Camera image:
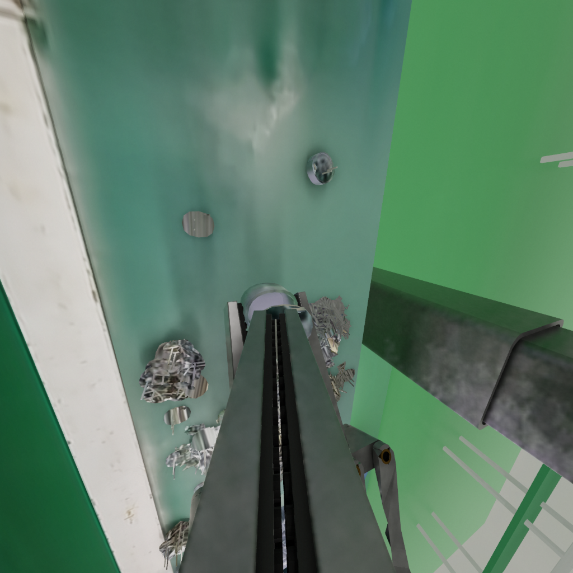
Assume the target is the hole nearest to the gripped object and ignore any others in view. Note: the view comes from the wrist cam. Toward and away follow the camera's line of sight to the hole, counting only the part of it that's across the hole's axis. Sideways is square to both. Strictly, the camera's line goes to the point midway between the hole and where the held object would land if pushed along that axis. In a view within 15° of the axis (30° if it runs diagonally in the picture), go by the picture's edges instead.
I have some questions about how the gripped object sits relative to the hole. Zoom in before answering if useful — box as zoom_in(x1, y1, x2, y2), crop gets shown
zoom_in(220, 270, 340, 390)
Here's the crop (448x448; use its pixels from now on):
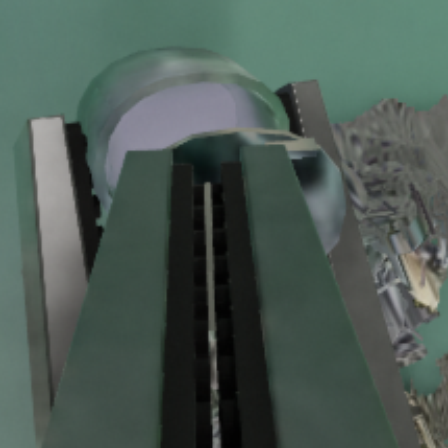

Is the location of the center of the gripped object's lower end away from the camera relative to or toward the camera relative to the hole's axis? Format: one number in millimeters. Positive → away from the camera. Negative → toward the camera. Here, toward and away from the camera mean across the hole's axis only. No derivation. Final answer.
-0.1

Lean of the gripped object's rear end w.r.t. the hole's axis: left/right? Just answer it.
Left
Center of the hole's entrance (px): [196, 157]
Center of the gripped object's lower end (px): [240, 207]
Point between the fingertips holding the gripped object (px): [209, 258]
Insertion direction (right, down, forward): [-0.40, -0.29, 0.87]
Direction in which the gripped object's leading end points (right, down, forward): [-0.07, -0.35, 0.94]
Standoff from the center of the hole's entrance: 14.6 mm
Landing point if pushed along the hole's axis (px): [196, 156]
